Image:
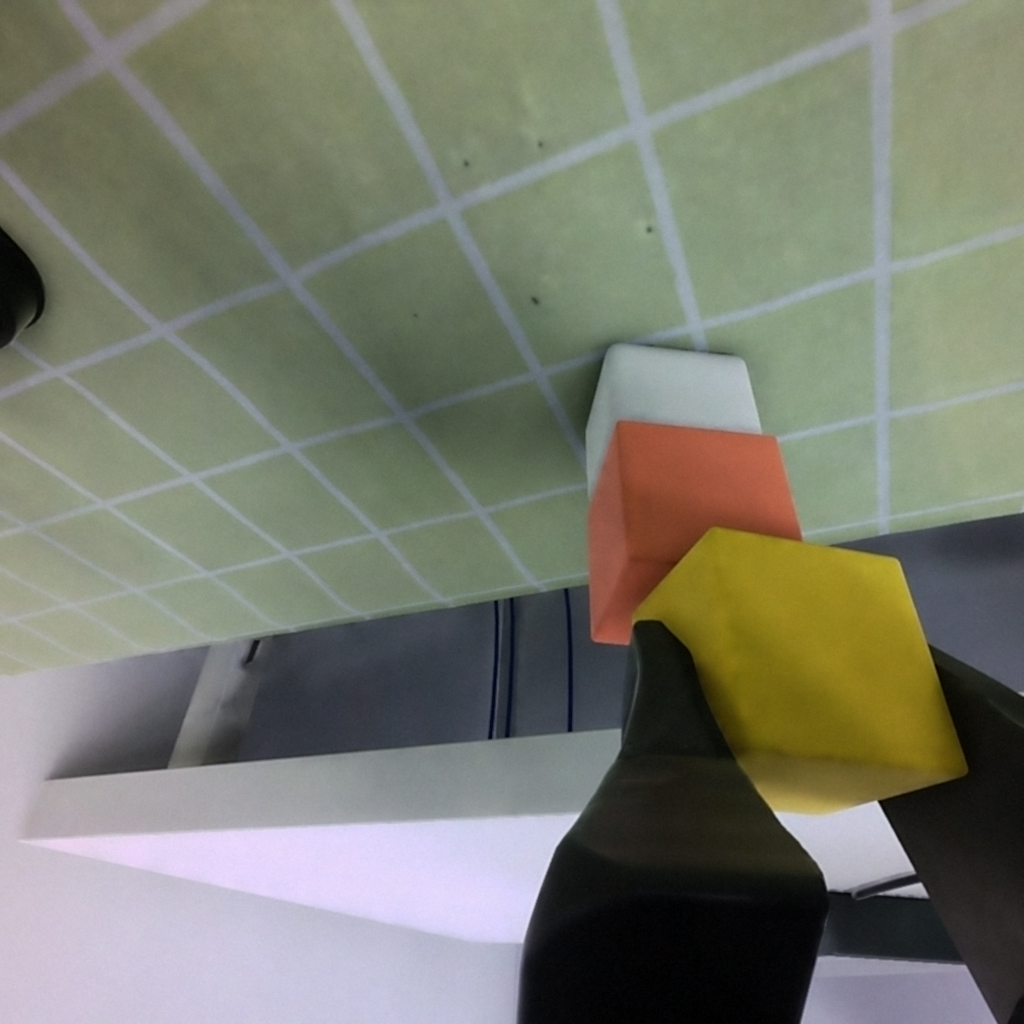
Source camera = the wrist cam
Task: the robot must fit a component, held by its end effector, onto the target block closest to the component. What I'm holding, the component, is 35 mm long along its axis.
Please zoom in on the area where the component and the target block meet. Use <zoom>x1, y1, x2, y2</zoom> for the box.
<zoom>404, 340, 1024, 960</zoom>
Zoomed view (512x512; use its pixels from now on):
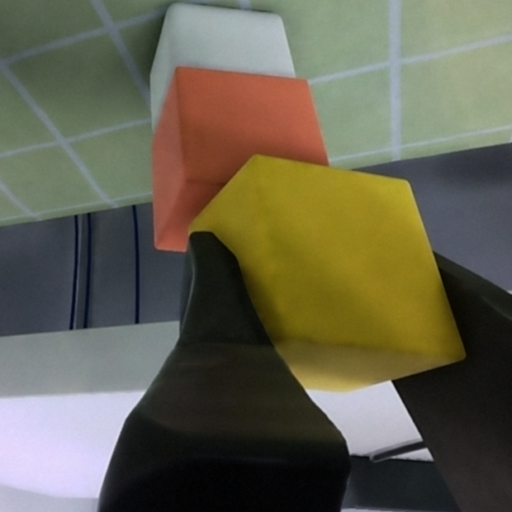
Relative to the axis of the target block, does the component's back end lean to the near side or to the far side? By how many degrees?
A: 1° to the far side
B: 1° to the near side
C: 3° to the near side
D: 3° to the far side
D
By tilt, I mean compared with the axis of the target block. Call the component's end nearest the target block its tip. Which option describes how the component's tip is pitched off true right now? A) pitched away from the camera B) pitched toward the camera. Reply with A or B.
B
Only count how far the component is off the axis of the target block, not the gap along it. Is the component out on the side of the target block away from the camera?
No
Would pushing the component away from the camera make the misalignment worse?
No
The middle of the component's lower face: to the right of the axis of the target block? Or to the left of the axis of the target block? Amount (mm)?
11.9 mm right
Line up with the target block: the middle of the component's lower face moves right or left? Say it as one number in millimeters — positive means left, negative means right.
11.9
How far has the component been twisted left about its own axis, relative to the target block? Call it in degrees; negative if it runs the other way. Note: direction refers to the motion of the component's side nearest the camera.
-9
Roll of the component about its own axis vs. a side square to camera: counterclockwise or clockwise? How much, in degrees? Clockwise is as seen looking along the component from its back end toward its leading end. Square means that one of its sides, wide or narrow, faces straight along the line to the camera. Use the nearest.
35° clockwise
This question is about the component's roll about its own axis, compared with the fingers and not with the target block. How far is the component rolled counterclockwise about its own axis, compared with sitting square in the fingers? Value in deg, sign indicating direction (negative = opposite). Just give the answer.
-13
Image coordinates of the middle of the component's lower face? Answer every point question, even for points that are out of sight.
[288, 203]
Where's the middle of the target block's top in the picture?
[238, 225]
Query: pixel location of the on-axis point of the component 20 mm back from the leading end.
[305, 292]
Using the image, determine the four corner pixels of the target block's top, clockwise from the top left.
[184, 180], [340, 195], [280, 262], [153, 250]
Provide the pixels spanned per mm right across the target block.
4.2
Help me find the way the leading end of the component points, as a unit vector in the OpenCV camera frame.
[0.03, -0.83, 0.56]
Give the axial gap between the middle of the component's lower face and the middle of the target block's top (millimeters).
2.3
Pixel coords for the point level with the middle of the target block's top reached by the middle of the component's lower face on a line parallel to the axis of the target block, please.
[286, 194]
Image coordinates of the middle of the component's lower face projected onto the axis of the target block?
[239, 234]
